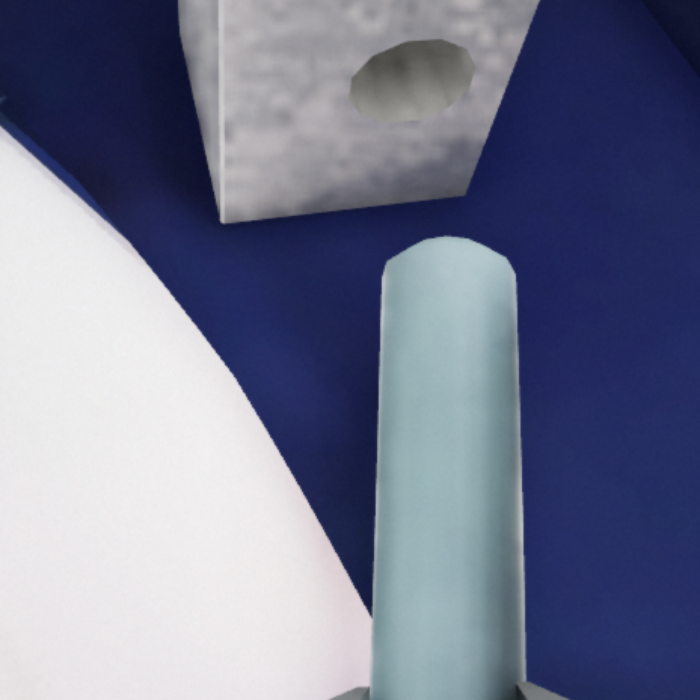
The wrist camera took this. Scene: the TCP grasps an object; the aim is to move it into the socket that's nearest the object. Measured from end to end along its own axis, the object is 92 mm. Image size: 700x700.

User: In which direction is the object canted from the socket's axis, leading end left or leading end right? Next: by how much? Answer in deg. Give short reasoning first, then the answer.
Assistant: Leading end at (449, 258)
50 mm back along its center line: (445, 632)
If it were straight, that would be at (554, 621)
The difference has a component of 106.0 px left
At about 8.42 px/mm, that's 106.0 / 8.42 = 12.6 mm
Its tail end leans asin(12.6 / 50) = 15° that way, so its leading end points right
Answer: right, 15°

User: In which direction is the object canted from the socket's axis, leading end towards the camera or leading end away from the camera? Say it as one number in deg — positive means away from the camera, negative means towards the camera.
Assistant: 6

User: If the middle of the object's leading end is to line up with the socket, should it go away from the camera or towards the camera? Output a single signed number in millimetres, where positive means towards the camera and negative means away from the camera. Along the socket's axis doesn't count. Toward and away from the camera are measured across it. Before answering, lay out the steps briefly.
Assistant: Leading end at (449, 258), socket at (412, 83)
Gap along the axis ≈ 28.4 mm
Pushed straight in, it lands at (399, 85)
Its miss has a component of 1.4 px towards the camera
Scale that way ≈ 4.21 px/mm
Offset = 1.4 / 4.21 = 0.3 mm
Answer: -0.3
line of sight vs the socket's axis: 55°
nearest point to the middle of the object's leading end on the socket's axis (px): (463, 255)
